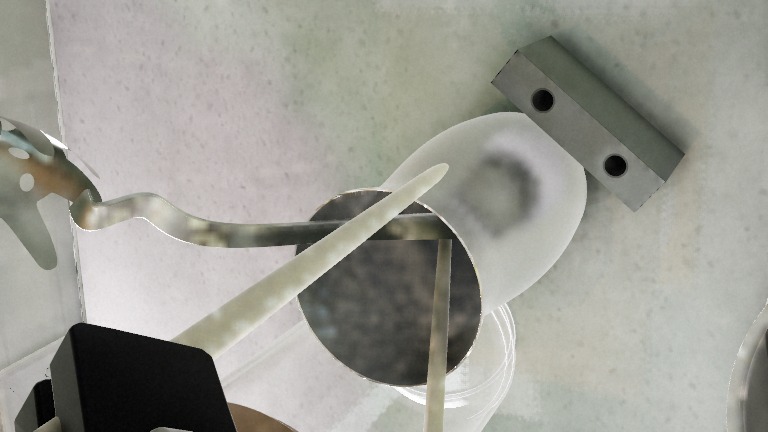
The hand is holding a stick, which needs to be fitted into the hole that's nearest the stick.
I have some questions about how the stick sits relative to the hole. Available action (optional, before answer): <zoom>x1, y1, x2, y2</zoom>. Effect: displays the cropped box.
<zoom>340, 60, 590, 310</zoom>
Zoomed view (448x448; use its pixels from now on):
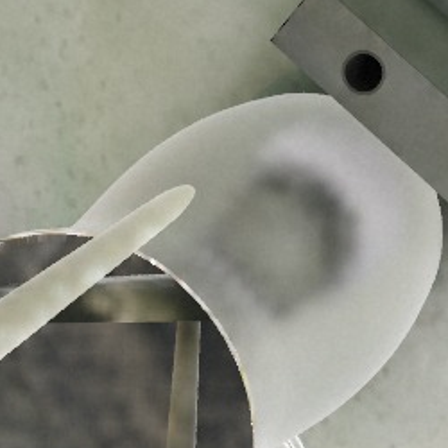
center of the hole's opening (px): (363, 72)
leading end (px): (189, 190)
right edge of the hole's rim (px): (382, 74)
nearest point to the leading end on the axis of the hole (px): (196, 175)
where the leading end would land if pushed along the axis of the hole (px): (357, 85)
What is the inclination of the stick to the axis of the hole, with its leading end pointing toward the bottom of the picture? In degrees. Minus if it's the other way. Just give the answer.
6
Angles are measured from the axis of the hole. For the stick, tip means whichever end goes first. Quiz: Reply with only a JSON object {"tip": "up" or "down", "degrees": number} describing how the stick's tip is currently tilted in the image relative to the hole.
{"tip": "down", "degrees": 6}
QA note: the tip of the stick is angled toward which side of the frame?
Left
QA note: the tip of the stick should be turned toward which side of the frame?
Right
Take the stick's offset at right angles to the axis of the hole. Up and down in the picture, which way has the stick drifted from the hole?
Down
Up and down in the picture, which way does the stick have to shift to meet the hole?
Up
